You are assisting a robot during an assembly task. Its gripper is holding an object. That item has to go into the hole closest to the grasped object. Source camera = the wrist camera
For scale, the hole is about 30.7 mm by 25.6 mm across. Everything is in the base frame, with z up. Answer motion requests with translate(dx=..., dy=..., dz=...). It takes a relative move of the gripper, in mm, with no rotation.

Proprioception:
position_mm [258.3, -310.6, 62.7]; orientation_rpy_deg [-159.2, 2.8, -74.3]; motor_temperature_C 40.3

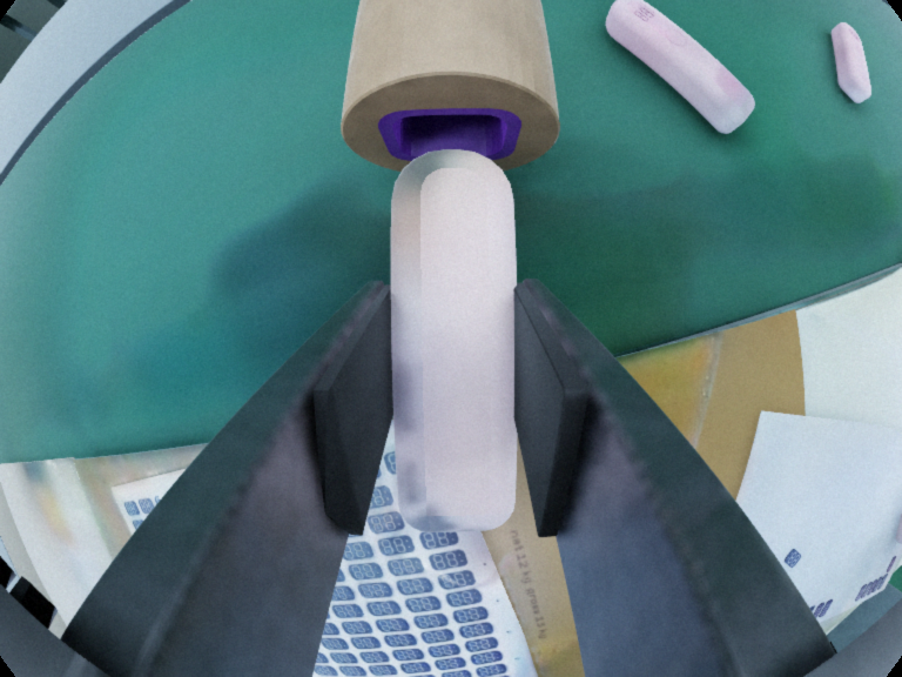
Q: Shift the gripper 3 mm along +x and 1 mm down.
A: translate(dx=3.0, dy=0.0, dz=-1.0)
